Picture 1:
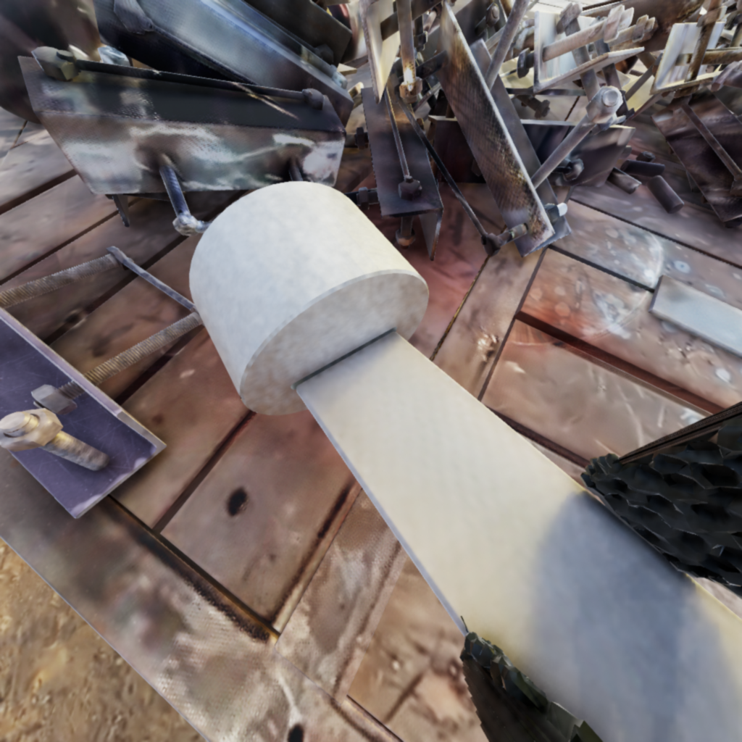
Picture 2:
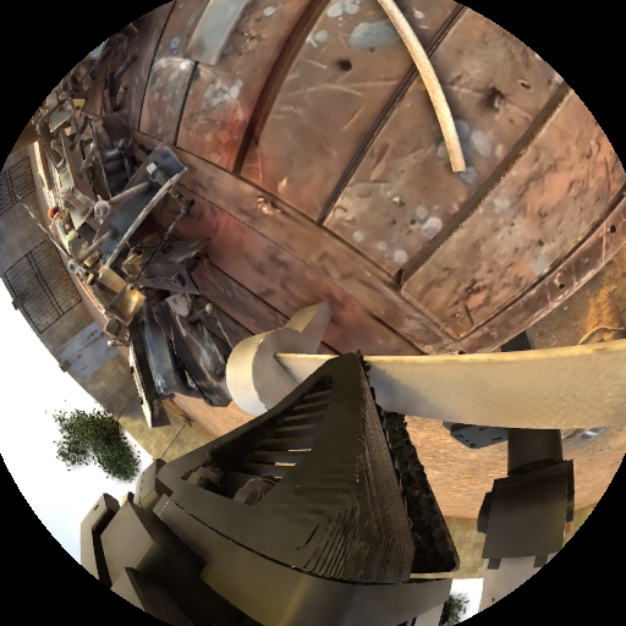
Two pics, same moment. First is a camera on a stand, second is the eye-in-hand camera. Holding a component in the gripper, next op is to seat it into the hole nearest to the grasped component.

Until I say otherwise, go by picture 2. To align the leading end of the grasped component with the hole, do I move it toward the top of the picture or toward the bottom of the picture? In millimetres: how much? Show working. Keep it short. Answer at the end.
Leading end at [292, 373], hole at [291, 373]
Gap along the axis ≈ 1.2 mm
Pushed straight in, it lands at [291, 373]
Its miss has a component of 0.7 px toward the bottom of the picture
Scale that way ≈ 1.47 px/mm
Offset = 0.7 / 1.47 = 0.5 mm
So: up, 0.5 mm
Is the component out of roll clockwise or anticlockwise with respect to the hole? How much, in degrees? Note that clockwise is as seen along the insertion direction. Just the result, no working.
clockwise, 5 degrees
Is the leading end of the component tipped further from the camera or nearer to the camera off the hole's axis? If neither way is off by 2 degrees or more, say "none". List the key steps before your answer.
If it were straight, the component would be seen about 42° from end-on
It's seen about 30° from end-on
Its tail end leans 42 - 30 = 12° nearer to the camera, so its leading end points further from the camera
So: further
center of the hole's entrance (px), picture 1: [347, 356]
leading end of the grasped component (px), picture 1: [349, 359]
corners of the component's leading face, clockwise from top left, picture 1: [294, 386], [394, 329], [394, 336], [297, 392]
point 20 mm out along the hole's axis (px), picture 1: [383, 409]
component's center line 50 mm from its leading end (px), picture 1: [482, 501]
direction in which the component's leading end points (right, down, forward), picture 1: [-0.60, -0.62, 0.51]
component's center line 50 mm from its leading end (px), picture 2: [343, 382]
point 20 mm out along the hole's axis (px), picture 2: [313, 370]
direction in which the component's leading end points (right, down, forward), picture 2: [-0.57, 0.12, 0.81]
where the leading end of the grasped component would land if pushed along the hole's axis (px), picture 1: [347, 356]
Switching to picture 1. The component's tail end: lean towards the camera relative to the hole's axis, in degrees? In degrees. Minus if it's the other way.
14
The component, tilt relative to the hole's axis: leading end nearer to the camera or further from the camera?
further
